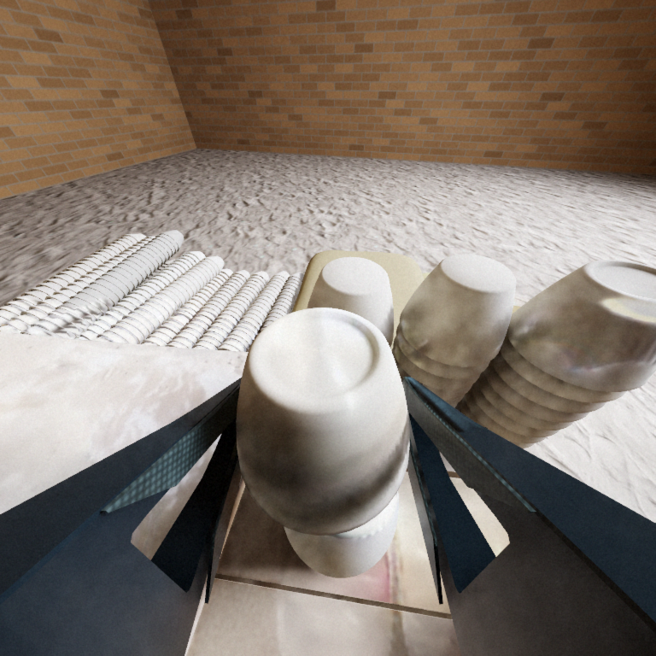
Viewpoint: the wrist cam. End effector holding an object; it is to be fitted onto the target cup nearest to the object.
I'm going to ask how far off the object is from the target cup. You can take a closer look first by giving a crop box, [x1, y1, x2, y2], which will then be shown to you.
[160, 250, 500, 590]
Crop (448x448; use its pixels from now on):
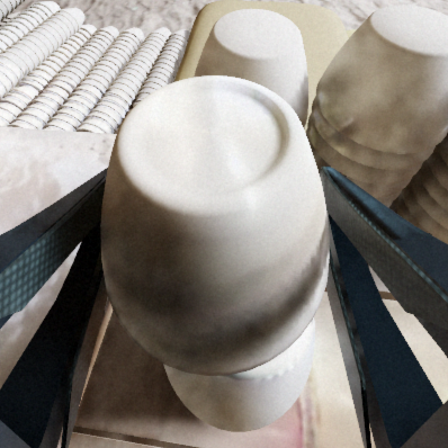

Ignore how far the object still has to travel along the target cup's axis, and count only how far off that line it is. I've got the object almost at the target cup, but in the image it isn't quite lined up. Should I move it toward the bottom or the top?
bottom

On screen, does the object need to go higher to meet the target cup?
No

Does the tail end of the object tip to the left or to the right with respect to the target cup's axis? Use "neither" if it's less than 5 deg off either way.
neither

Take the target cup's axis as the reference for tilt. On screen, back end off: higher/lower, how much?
Higher, 6°

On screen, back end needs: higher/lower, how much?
Lower, 6°
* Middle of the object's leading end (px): (216, 232)
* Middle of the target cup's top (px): (242, 296)
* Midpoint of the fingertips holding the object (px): (216, 184)
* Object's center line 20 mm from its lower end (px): (214, 198)
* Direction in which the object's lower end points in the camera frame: [0.02, 0.76, 0.64]
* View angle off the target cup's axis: 11 deg

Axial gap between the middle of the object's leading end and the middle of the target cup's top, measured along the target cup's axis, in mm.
Hard to tell when looking along the axis: about 15 to 29 mm. A side view would help.
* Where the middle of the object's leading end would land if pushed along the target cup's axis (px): (217, 256)
